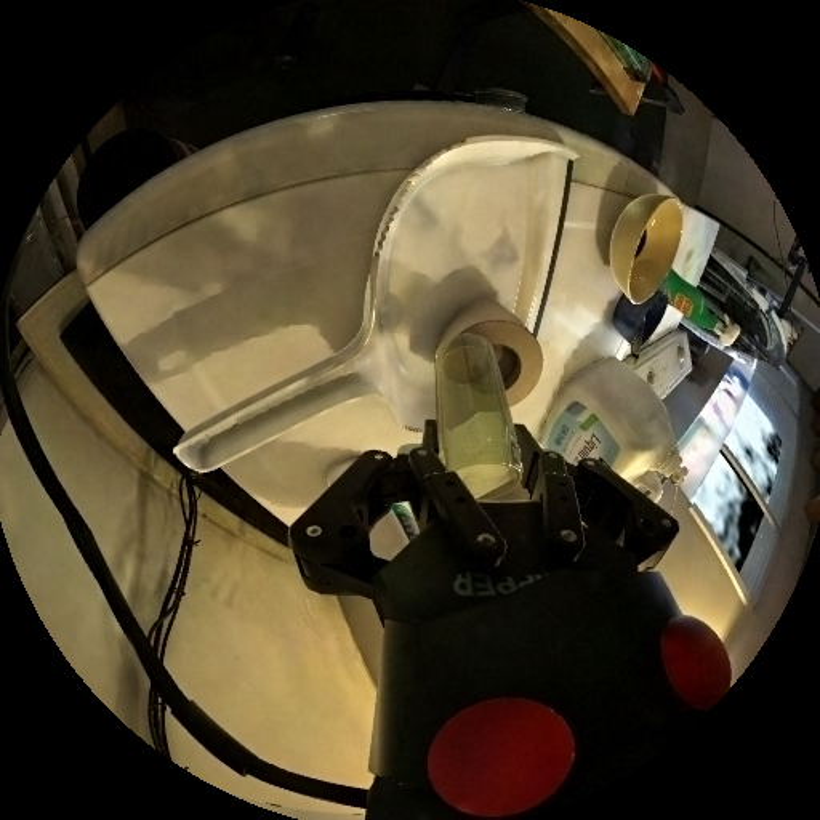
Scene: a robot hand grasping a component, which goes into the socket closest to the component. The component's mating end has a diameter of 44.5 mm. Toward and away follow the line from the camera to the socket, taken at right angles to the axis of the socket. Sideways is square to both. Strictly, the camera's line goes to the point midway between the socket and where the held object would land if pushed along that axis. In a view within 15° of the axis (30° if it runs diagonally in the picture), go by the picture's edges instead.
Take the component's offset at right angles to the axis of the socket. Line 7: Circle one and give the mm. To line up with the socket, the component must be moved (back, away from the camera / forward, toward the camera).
Back, away from the camera, 21.4 mm

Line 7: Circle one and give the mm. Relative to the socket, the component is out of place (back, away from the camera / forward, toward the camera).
Forward, toward the camera, 21.4 mm

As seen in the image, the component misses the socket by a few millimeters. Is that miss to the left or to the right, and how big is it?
To the left, 17.5 mm

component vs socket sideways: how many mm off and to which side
17.5 mm, left

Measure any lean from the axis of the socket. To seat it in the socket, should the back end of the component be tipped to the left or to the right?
right

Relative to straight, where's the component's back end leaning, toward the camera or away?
It's leaning away from the camera.
